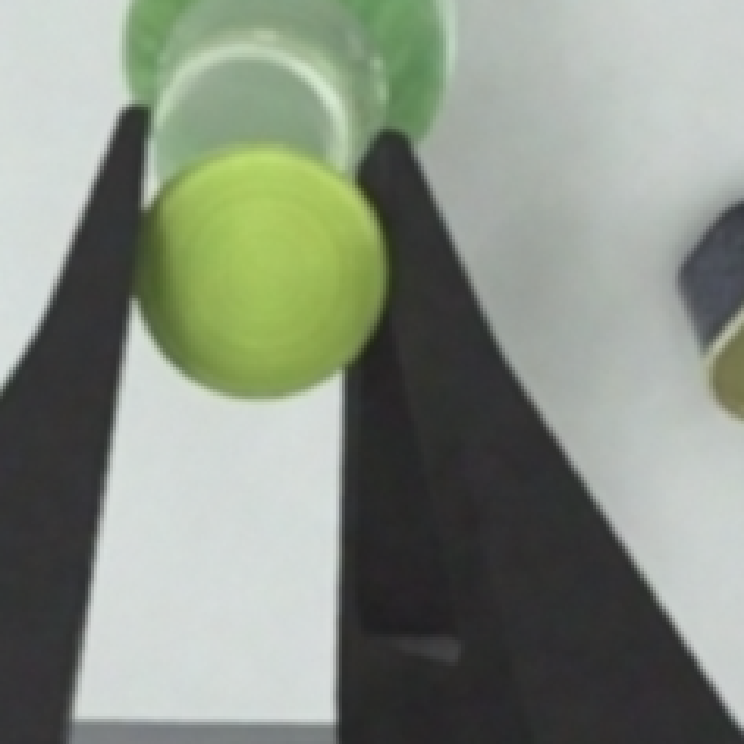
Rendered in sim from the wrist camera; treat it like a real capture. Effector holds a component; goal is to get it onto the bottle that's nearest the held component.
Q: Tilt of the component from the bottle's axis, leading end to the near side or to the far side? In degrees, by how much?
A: Far side, 31°
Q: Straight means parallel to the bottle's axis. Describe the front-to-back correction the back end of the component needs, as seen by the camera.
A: Leaning away from the camera
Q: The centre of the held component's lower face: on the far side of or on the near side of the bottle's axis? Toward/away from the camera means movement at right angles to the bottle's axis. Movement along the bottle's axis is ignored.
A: Far side
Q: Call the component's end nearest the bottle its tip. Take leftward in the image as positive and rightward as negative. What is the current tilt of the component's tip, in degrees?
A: 6°
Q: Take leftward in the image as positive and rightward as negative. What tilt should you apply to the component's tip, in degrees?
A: -6°
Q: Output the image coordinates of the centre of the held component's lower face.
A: (253, 264)
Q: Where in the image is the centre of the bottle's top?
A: (239, 167)
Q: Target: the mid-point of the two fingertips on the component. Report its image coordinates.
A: (261, 135)
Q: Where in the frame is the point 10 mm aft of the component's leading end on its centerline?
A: (262, 272)
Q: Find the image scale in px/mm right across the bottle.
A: 7.0
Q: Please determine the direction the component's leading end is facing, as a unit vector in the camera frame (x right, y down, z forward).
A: [-0.15, -0.01, 0.99]
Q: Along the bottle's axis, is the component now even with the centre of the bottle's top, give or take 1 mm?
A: No
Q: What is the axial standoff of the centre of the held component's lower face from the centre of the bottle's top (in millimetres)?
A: 19.1 mm
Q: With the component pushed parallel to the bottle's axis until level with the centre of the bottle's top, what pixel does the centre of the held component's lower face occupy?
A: (273, 195)
